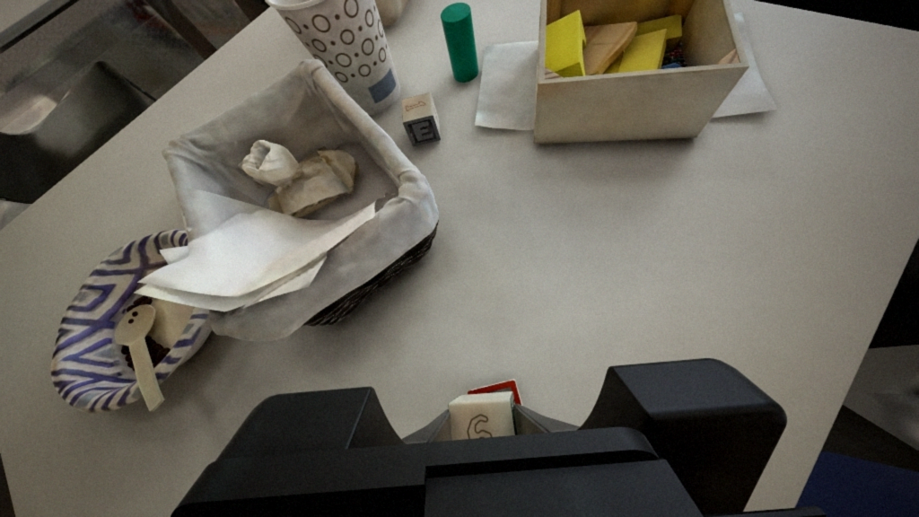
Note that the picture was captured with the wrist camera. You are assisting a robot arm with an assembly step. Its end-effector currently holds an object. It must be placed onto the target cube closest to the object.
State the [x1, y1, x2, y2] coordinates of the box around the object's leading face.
[460, 390, 521, 454]
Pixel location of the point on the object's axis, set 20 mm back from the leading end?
(485, 431)
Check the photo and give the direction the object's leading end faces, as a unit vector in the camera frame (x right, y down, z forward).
[0.21, 0.29, 0.93]
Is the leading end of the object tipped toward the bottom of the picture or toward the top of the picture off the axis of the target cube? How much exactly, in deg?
Up, 4°
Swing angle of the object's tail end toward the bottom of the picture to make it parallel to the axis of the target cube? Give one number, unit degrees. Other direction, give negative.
-4
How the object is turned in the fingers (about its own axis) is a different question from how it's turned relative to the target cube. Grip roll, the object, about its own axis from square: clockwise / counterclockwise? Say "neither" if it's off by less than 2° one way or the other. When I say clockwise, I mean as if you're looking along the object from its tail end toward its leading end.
neither
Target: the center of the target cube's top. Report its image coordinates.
(497, 412)
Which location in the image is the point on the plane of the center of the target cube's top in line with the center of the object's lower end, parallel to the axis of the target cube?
(491, 419)
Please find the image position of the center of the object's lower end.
(490, 422)
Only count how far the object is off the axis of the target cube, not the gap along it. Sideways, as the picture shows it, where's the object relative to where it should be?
Too far left
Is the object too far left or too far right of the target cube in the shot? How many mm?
Left, 3.6 mm
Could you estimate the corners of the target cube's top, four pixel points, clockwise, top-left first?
(466, 391), (514, 379), (530, 435), (478, 447)
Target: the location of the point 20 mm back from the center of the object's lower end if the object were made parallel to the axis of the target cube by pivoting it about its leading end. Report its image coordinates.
(486, 427)
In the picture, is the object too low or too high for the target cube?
It's too low in the picture.
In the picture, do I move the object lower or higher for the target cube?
Move it higher in the picture.
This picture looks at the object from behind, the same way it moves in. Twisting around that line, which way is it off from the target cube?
Clockwise.
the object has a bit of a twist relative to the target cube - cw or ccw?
cw
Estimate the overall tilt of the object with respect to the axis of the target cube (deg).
4°
